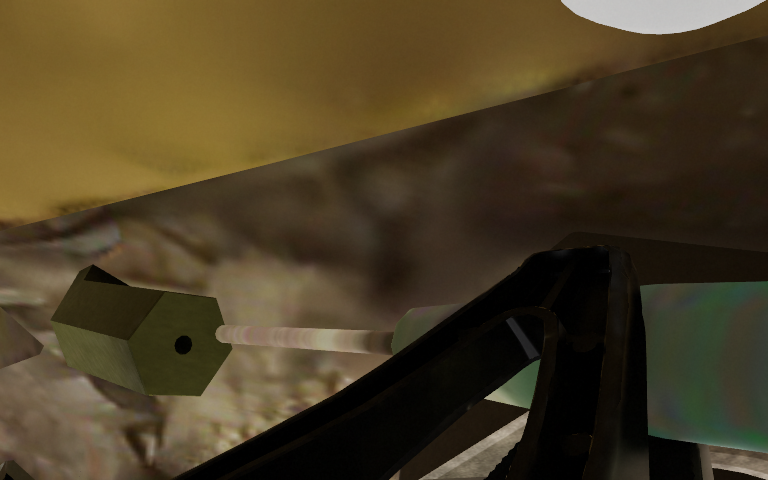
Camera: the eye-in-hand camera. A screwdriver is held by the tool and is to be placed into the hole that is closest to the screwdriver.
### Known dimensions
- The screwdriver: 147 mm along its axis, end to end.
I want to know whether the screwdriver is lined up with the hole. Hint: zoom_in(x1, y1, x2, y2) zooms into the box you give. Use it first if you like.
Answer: zoom_in(110, 200, 340, 430)
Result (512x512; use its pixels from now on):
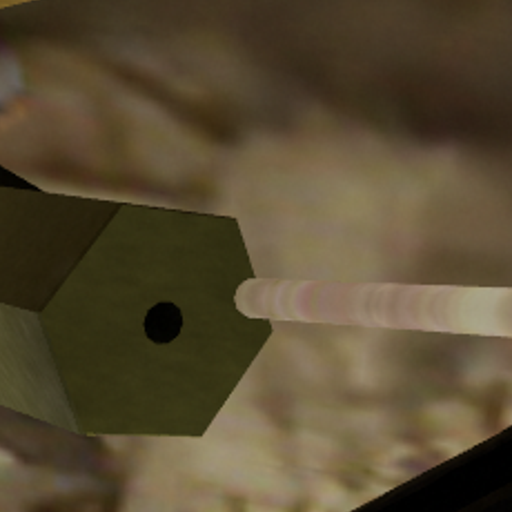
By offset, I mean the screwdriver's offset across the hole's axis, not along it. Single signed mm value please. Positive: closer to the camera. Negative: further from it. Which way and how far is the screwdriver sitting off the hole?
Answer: 4
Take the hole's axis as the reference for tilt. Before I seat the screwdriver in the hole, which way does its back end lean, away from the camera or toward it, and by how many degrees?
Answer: Toward the camera, by 2 degrees.
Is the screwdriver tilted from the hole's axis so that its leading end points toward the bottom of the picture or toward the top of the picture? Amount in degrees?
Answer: Down, 4°
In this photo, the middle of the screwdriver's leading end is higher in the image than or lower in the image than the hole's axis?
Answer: Higher
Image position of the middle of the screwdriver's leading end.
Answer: (244, 297)
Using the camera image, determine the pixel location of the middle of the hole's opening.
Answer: (163, 322)
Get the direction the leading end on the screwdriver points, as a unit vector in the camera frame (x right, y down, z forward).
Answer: [-0.68, 0.07, 0.73]
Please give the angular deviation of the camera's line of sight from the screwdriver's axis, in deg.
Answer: 30°
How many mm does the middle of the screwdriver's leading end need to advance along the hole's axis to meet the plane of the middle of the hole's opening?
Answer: 22 mm
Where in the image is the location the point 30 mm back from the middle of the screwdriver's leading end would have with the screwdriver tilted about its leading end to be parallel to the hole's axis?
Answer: (428, 334)
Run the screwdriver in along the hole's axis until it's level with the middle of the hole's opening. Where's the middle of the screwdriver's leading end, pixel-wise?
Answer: (138, 275)
